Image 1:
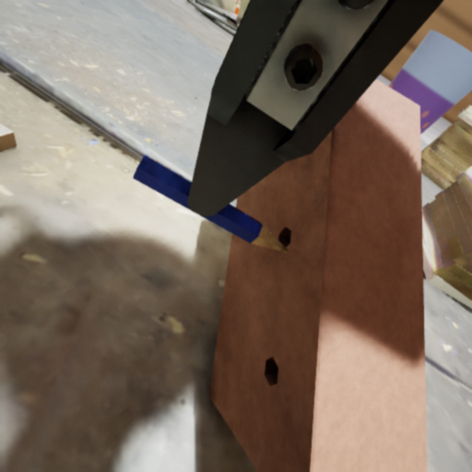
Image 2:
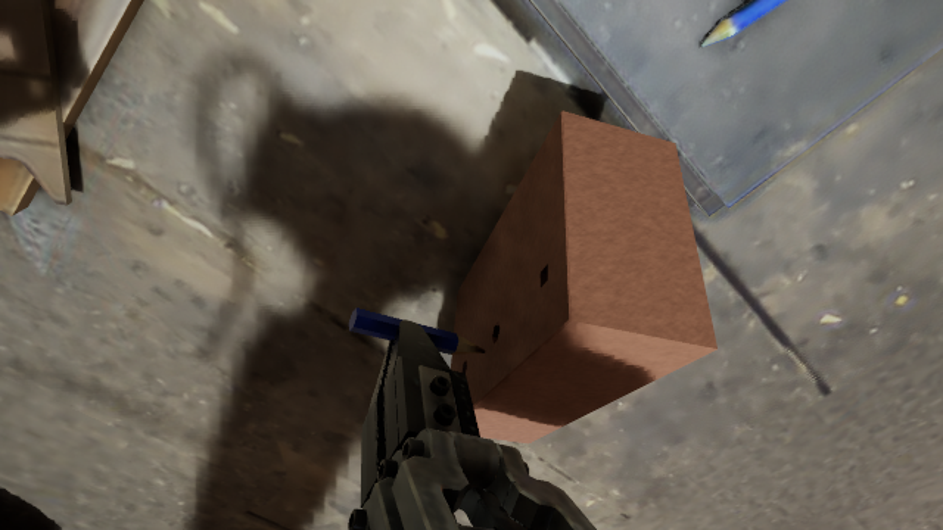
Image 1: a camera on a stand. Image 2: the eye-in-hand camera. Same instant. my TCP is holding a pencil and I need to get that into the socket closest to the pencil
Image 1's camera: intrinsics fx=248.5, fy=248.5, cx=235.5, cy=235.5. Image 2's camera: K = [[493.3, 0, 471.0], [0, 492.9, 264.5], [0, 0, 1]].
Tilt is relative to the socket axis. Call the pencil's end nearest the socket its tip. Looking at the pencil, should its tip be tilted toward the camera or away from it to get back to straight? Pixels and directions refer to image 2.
toward
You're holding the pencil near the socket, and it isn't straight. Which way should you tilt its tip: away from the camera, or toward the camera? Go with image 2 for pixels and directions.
toward
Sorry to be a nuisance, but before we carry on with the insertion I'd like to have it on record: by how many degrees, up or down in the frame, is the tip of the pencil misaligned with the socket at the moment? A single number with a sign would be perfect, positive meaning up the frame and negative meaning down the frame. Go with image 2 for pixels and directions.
-4°
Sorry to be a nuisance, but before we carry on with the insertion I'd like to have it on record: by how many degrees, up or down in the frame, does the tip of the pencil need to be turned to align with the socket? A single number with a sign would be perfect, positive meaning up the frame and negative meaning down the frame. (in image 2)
+4°
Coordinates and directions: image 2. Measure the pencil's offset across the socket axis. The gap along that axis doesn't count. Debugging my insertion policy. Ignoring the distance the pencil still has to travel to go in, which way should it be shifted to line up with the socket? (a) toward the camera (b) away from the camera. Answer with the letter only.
a
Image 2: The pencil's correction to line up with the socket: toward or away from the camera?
Toward
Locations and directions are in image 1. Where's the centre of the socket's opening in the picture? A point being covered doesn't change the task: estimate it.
[284, 238]
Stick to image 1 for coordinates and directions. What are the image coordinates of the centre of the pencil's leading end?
[287, 250]
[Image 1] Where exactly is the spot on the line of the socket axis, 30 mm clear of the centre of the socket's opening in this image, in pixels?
[206, 219]
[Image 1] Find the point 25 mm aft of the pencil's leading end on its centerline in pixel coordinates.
[224, 214]
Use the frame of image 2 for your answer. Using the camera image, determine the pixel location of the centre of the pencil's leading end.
[484, 351]
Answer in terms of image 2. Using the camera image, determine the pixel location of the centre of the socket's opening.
[496, 332]
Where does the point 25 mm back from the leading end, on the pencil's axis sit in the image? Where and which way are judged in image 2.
[425, 337]
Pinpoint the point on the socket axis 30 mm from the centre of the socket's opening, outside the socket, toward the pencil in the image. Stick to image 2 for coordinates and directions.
[417, 318]
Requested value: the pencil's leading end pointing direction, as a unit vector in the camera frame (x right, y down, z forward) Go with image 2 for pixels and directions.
[0.85, 0.28, 0.43]
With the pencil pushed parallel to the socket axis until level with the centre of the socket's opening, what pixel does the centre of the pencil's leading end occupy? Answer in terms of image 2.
[490, 352]
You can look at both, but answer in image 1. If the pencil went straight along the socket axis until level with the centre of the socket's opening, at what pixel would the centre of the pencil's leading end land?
[292, 252]
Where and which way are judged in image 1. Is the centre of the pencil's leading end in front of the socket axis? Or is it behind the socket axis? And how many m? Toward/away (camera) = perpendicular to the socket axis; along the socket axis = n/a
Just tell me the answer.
0.0073 m in front
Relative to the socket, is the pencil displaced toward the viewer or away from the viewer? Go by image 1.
Toward the viewer
